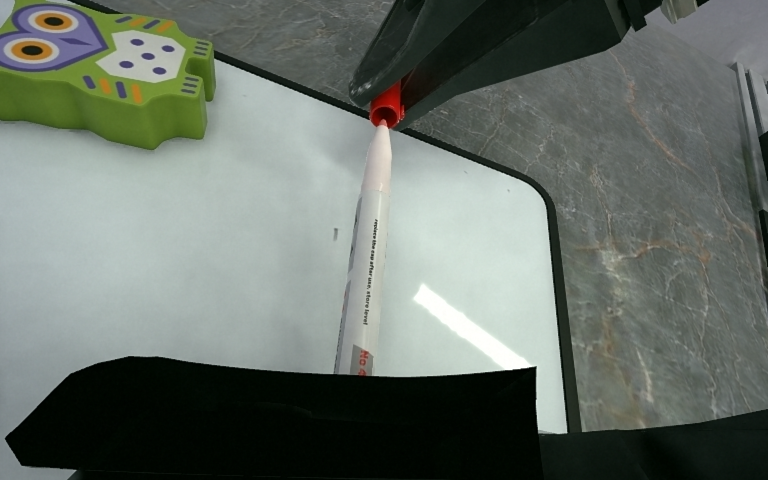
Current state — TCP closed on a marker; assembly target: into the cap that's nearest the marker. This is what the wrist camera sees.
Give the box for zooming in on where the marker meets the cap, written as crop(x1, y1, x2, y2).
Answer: crop(340, 90, 450, 200)
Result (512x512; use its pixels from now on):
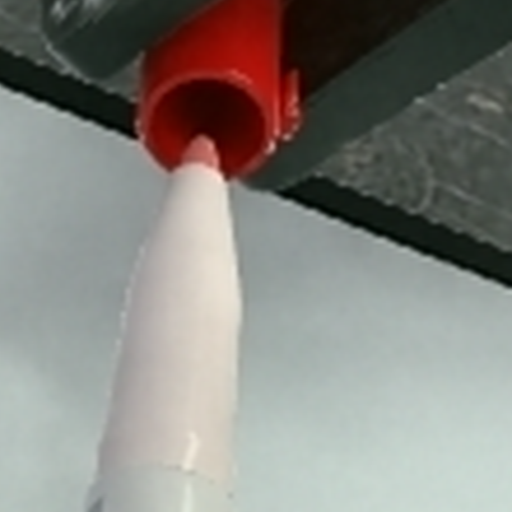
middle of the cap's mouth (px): (207, 128)
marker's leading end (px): (202, 141)
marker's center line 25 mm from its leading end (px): (171, 413)
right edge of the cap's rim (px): (266, 131)
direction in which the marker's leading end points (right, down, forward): [0.08, -0.89, 0.46]
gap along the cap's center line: 1.6 mm
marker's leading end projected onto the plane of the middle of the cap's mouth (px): (203, 128)

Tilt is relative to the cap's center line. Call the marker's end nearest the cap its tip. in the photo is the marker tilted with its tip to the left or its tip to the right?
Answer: right

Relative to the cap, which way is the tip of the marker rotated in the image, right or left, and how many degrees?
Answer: Right, 3.0 degrees

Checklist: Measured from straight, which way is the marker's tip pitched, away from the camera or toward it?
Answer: The tip is pitched 7.0° toward the camera.

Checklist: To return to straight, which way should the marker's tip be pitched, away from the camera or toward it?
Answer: The tip should be pitched 7.0° away from the camera.
